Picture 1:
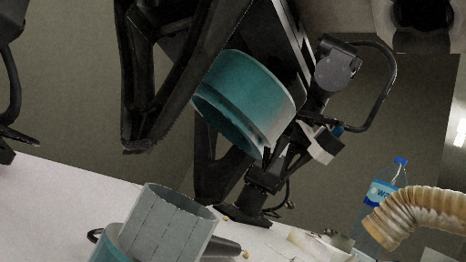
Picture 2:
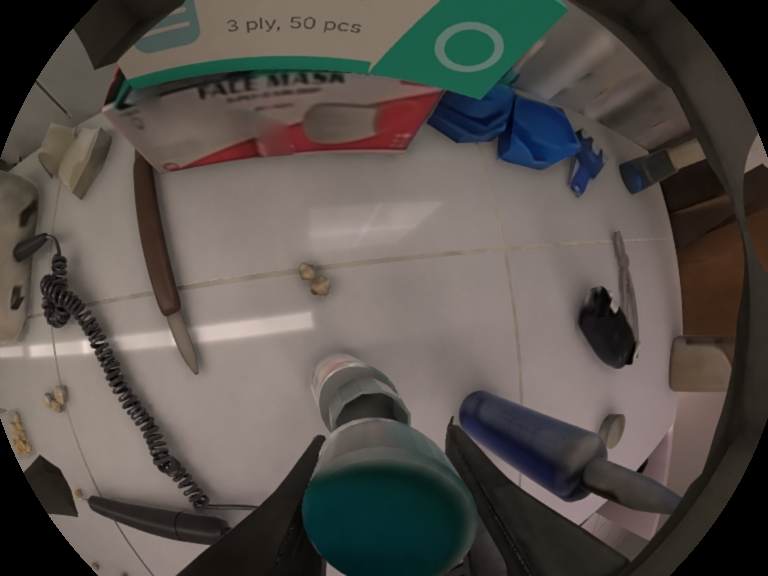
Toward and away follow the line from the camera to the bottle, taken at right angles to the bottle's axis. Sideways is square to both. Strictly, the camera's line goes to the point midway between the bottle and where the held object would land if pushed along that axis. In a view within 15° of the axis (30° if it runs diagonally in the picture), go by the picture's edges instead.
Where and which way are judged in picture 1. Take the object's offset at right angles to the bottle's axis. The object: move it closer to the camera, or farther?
Closer
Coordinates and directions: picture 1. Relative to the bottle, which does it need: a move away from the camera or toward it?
toward
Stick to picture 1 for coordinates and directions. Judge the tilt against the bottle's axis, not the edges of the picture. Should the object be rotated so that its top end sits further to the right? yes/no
no
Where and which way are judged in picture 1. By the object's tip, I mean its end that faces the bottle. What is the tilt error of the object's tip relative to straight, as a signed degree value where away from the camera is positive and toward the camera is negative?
-6°
